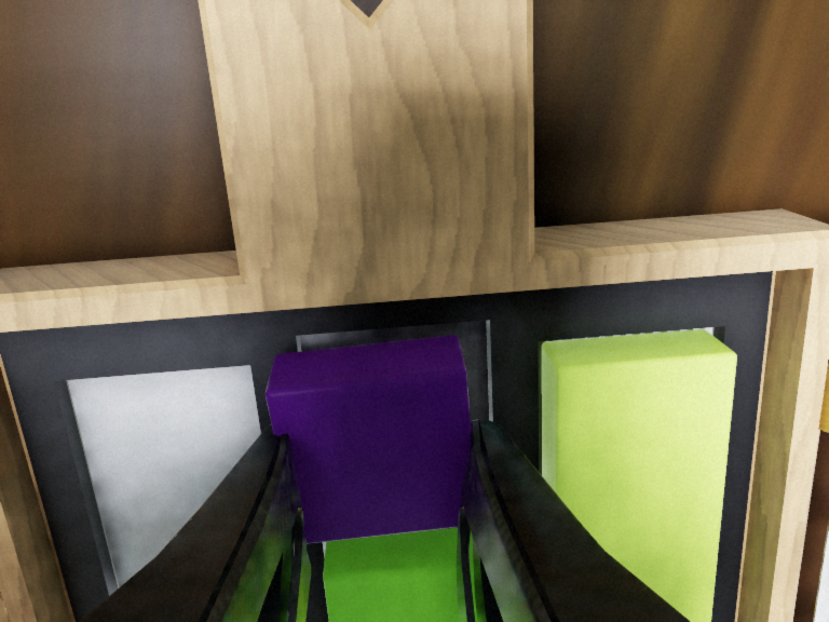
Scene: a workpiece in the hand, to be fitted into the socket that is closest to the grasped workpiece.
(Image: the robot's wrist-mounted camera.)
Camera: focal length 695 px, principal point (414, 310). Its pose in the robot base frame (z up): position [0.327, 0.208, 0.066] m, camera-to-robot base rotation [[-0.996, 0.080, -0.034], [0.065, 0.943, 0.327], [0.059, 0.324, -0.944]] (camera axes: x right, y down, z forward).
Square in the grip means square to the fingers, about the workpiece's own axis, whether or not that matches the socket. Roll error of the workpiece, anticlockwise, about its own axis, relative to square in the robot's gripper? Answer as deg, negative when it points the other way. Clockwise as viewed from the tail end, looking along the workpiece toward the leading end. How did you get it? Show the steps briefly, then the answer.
Across its leading end, its midline runs from (290, 428) to (464, 409)
Square in the fingers, that would run from (289, 421) to (464, 417)
So it's rolled about 6° anticlockwise
So: 6
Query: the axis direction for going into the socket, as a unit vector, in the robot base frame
[0.00, 0.00, -1.00]
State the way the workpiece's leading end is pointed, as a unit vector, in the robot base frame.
[-0.01, -0.11, -0.99]
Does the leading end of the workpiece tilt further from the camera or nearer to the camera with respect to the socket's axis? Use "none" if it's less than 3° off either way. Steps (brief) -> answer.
Leading end at (377, 419)
10 mm back along its center line: (377, 459)
If it were straight, that would be at (377, 452)
The difference has a component of 7.0 px further from the camera
At about 6.18 px/mm, that's 7.0 / 6.18 = 1.1 mm
Its tail end leans asin(1.1 / 10) = 6° that way, so its leading end points nearer to the camera
So: nearer
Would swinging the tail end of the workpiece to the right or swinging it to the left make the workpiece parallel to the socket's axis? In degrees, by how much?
1° right
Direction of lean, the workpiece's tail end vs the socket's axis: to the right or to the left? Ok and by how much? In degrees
1° left
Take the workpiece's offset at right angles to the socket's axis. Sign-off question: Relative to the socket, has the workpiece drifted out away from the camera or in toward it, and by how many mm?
In toward the camera, 0.6 mm
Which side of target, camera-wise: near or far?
Near.
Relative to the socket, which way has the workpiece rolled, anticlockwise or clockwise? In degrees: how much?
2° anticlockwise
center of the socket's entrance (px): (400, 414)
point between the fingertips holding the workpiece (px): (377, 459)
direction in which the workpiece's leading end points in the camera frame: [-0.05, -0.43, 0.90]
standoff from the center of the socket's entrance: 2.2 mm
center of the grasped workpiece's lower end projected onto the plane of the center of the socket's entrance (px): (377, 412)
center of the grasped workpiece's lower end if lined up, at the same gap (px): (400, 421)
